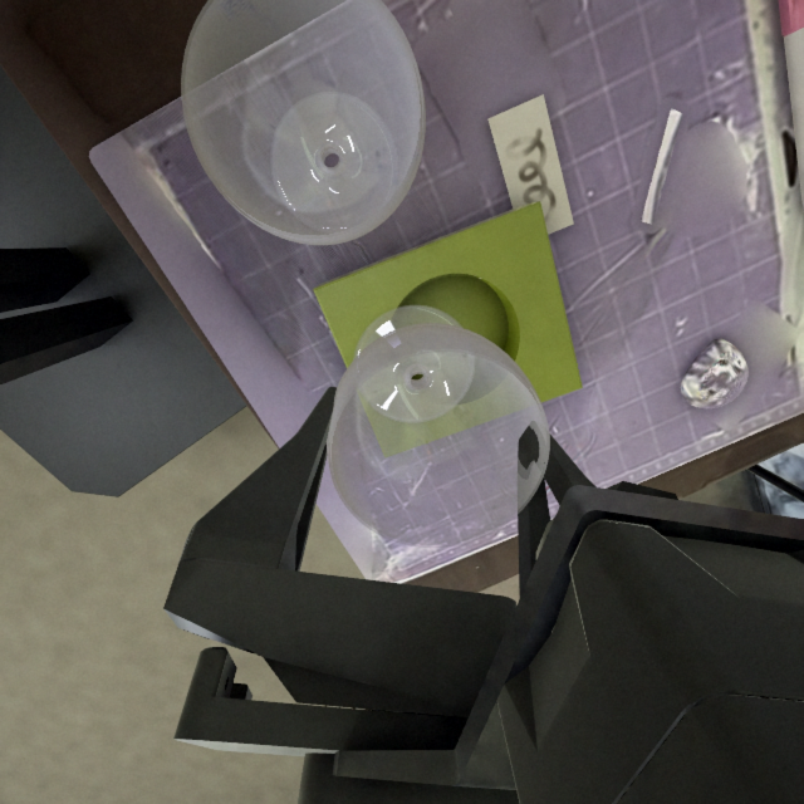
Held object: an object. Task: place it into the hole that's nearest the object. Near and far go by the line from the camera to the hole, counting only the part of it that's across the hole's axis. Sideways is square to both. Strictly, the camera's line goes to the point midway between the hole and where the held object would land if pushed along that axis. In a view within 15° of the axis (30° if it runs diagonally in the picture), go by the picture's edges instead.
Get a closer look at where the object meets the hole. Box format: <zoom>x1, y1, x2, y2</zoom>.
<zoom>250, 170, 610, 530</zoom>
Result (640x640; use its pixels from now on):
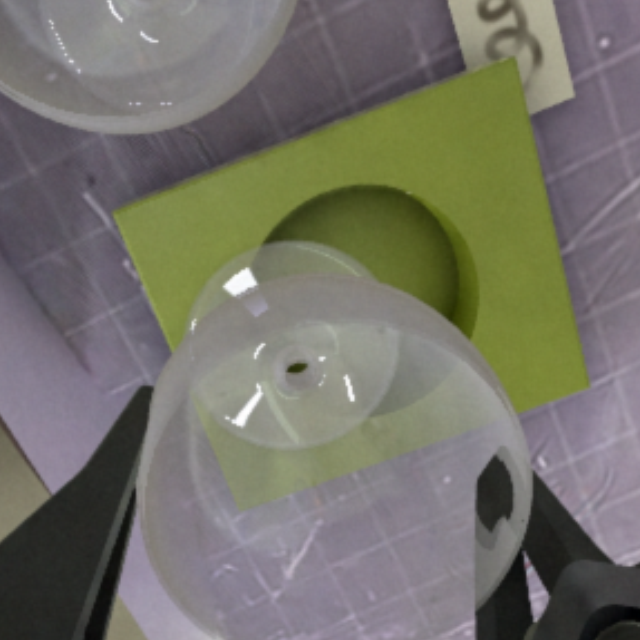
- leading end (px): [291, 349]
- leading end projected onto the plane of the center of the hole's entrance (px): [291, 349]
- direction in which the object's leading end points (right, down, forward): [-0.06, -0.36, 0.93]
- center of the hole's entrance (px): [362, 307]
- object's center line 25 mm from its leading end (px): [299, 374]
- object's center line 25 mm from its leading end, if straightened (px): [299, 373]
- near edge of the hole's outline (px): [308, 199]
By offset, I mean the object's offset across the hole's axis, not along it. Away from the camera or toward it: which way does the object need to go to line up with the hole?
toward
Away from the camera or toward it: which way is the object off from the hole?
away
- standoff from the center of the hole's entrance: 0 mm
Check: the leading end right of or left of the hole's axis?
left
